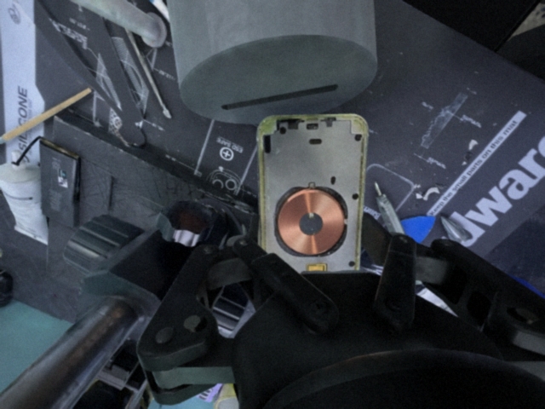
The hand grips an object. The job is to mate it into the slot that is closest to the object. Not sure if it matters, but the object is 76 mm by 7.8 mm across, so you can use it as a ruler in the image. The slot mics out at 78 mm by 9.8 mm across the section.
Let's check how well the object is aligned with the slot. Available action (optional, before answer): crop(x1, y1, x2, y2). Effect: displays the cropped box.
crop(140, 30, 440, 330)
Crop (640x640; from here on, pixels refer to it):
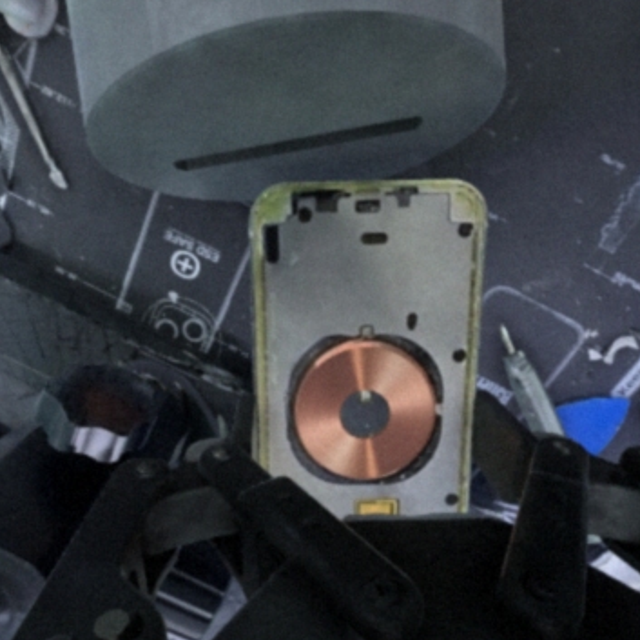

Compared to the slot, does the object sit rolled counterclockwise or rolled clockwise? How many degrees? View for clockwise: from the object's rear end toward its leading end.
9.1° clockwise

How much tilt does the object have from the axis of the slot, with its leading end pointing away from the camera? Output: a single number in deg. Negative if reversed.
-4.9

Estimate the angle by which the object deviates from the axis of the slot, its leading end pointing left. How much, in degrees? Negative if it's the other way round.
-6.0

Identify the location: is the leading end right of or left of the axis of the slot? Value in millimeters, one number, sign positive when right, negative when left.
22.3

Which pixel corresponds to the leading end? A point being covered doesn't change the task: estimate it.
[368, 181]

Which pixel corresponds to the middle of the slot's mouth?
[292, 145]

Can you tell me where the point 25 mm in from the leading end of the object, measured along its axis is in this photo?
[366, 263]

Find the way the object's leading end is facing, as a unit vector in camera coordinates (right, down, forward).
[-0.02, -0.98, -0.20]

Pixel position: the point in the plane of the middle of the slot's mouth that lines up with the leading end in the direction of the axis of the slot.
[364, 138]

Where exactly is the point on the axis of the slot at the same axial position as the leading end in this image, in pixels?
[297, 188]
